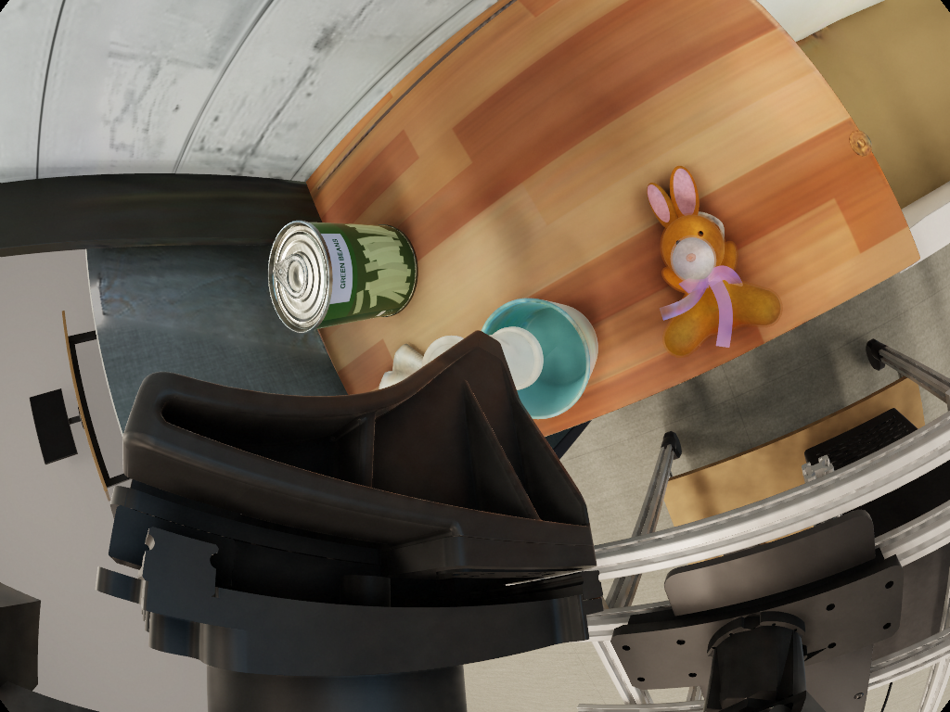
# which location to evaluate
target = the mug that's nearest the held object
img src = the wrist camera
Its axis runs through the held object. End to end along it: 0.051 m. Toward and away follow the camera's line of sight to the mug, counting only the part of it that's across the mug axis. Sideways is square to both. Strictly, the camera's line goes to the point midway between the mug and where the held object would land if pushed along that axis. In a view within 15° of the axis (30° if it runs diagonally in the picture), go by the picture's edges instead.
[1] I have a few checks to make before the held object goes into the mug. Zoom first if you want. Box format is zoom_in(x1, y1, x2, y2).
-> zoom_in(410, 260, 630, 480)
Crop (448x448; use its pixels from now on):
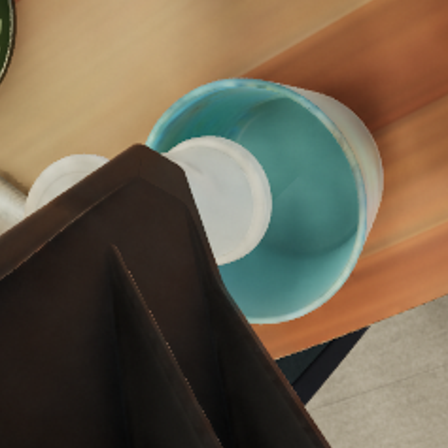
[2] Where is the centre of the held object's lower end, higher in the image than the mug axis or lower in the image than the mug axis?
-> higher
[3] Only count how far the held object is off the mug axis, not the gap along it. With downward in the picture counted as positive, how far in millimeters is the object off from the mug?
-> -4.1 mm
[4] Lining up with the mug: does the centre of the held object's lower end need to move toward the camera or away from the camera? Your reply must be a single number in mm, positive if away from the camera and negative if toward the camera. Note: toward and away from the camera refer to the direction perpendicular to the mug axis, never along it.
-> -4.5
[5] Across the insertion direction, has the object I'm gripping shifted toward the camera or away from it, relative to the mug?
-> It has shifted away from the camera.
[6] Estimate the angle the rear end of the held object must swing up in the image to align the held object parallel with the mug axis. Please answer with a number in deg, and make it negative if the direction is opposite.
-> -4
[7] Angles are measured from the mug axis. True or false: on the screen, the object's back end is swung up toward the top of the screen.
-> True
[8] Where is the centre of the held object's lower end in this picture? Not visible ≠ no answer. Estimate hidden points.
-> (214, 199)
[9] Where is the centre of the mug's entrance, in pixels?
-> (243, 205)
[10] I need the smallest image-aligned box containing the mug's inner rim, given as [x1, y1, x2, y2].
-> [141, 86, 358, 317]
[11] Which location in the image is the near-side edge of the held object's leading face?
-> (266, 173)
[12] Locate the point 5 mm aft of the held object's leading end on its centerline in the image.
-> (204, 202)
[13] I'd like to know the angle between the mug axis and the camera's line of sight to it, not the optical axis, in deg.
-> 27 degrees
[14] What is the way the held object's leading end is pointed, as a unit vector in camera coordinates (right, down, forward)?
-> [0.54, -0.13, 0.83]
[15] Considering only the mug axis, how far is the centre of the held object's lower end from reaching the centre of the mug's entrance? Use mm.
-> 3.2 mm
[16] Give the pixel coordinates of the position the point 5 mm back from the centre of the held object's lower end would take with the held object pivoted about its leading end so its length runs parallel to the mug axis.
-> (204, 203)
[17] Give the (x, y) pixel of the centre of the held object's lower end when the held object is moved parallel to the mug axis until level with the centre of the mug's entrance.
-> (220, 196)
